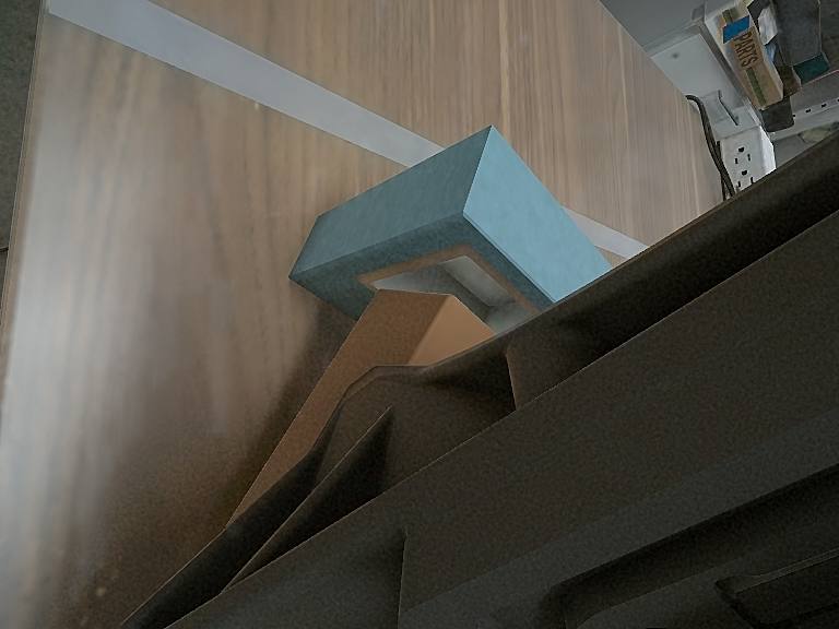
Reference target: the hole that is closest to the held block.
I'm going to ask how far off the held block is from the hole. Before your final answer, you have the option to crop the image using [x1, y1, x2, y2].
[310, 120, 670, 480]
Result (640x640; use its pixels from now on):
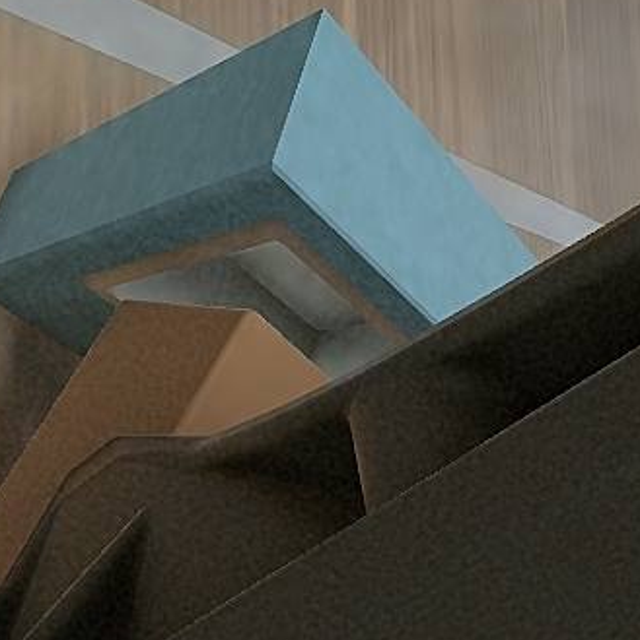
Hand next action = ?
Swing the held block's rear end 13° right and 8° closer to the camera, pivoting on its leading end. Move the held block 6 mm farther from the camera. Then slide it straight in.
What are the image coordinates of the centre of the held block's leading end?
[279, 385]
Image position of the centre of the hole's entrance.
[286, 349]
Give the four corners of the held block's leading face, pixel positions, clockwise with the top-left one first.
[122, 295], [252, 305], [444, 479], [298, 439]
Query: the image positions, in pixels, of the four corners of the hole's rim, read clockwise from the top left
[104, 288], [278, 239], [470, 411], [292, 423]
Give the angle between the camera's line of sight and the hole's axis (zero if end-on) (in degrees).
64°
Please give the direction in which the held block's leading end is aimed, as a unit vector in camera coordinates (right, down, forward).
[0.50, -0.83, 0.24]
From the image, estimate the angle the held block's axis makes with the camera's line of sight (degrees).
75°
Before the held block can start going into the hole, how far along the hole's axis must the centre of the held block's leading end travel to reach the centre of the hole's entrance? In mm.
10 mm
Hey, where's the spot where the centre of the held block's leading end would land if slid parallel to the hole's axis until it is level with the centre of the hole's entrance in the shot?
[293, 337]
